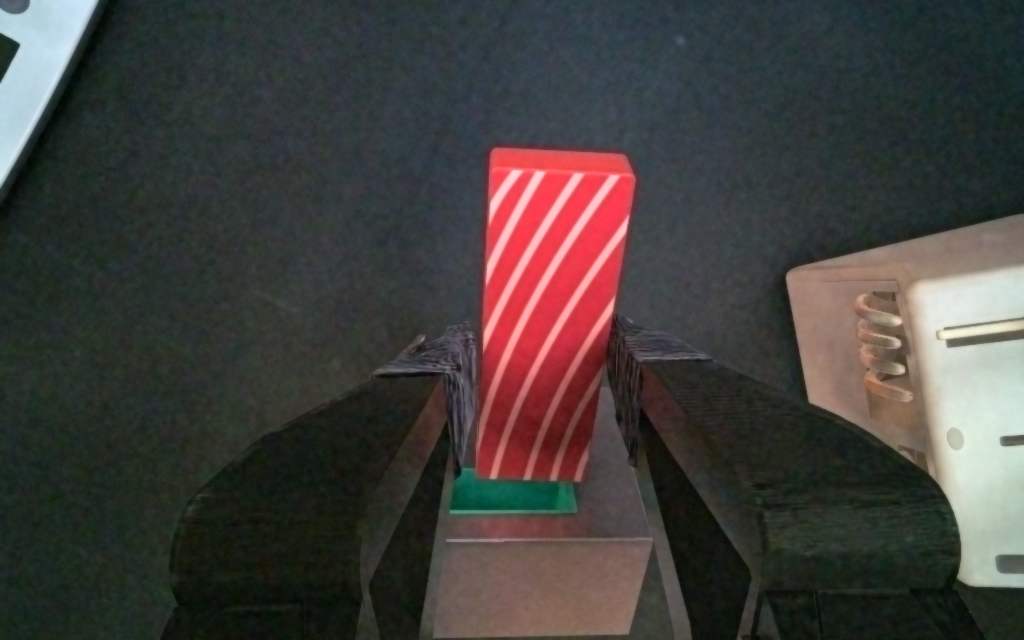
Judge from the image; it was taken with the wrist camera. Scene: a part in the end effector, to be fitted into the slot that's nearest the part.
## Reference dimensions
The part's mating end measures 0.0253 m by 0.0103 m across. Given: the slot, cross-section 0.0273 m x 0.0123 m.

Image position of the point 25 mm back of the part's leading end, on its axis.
[538, 382]

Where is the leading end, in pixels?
[529, 465]

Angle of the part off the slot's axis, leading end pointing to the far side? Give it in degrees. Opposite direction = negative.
0

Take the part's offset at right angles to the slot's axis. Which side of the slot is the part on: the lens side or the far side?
the far side

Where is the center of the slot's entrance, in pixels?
[507, 489]

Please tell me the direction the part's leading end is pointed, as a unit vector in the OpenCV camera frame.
[-0.06, 0.83, 0.56]

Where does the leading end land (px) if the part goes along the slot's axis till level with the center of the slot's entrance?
[527, 480]

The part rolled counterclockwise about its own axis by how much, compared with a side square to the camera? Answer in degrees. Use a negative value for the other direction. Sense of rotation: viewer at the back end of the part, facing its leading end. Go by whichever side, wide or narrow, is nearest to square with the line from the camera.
+7

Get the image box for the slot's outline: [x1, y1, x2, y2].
[449, 470, 568, 510]

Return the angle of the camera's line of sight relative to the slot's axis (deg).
43

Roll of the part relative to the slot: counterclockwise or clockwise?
clockwise
